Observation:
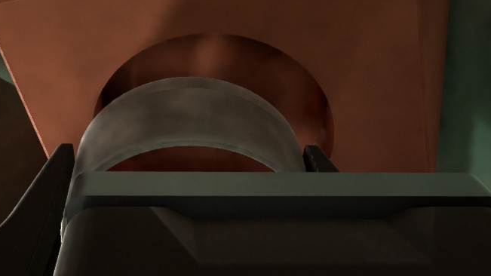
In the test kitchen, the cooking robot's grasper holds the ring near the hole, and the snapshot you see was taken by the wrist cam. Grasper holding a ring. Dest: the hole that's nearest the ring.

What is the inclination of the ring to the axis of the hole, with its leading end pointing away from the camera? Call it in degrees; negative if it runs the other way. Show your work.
If it were straight, the ring would be seen about 40° from end-on
It's seen about 38° from end-on
Its back end leans 40 - 38 = 2° toward the camera, so its leading end points away from the camera
=> 2

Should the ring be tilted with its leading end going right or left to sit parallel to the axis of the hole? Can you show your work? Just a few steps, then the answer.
Leading end at [189, 172]
10 mm back along its center line: [189, 198]
If it were straight, that would be at [187, 199]
The difference has a component of 2.1 px right
At about 4.11 px/mm, that's 2.1 / 4.11 = 0.5 mm
Its back end leans asin(0.5 / 10) = 3° that way, so its leading end points left
=> right

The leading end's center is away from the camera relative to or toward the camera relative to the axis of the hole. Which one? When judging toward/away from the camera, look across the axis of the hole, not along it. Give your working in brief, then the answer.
Leading end at [189, 172], hole at [212, 140]
Gap along the axis ≈ 5.7 mm
Pushed straight in, it lands at [190, 159]
Its miss has a component of 19.9 px away from the camera
Scale that way ≈ 3.06 px/mm
Offset = 19.9 / 3.06 = 6.5 mm
=> away
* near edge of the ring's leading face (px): [194, 75]
